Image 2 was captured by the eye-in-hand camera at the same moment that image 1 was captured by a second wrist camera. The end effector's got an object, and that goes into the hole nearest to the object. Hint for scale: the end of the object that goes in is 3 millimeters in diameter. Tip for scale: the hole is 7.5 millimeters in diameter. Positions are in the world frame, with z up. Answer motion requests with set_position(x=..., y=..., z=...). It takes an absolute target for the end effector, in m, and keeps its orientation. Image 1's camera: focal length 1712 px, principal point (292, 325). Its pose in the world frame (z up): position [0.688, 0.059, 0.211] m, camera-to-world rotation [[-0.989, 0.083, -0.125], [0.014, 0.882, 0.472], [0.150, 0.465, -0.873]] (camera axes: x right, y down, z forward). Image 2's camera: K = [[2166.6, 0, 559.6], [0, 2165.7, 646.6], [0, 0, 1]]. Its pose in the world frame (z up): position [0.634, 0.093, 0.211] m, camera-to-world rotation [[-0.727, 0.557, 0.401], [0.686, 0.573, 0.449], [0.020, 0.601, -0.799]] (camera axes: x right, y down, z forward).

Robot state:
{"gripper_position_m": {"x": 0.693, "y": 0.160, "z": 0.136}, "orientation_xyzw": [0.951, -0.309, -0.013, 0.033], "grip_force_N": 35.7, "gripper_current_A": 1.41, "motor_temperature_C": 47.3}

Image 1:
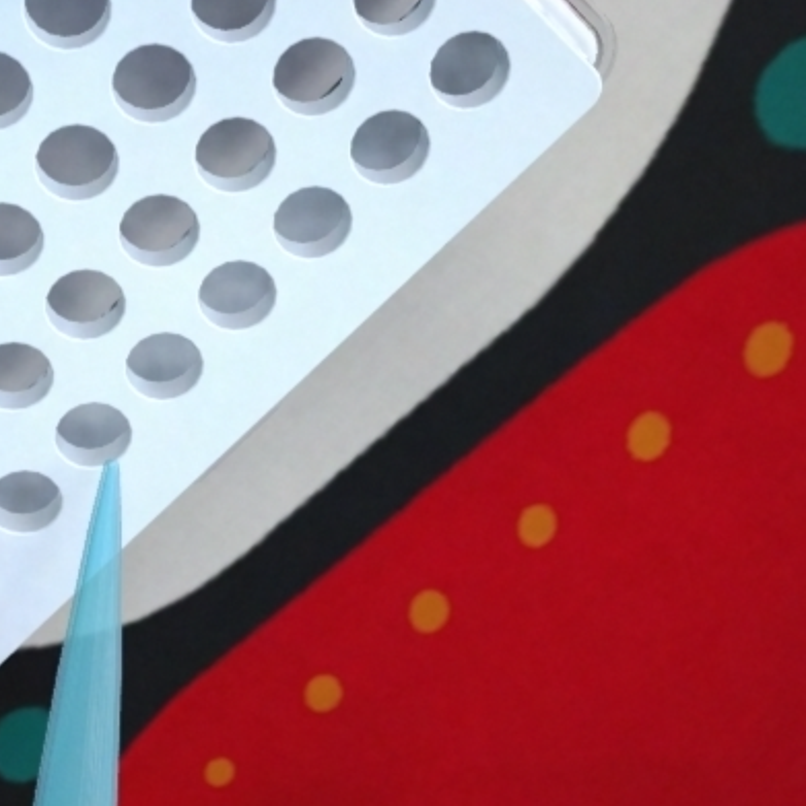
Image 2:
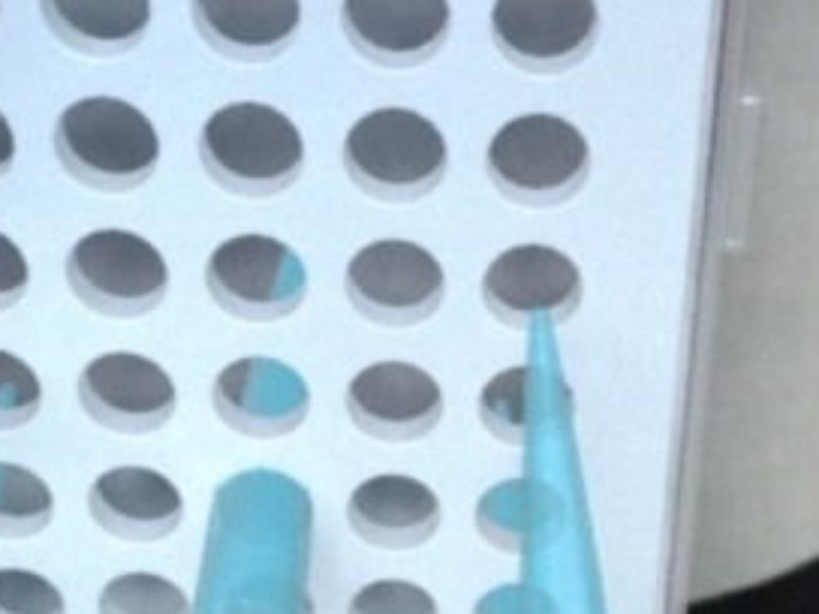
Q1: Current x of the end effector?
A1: 0.693 m
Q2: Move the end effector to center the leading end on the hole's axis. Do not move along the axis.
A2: set_position(x=0.695, y=0.161, z=0.136)
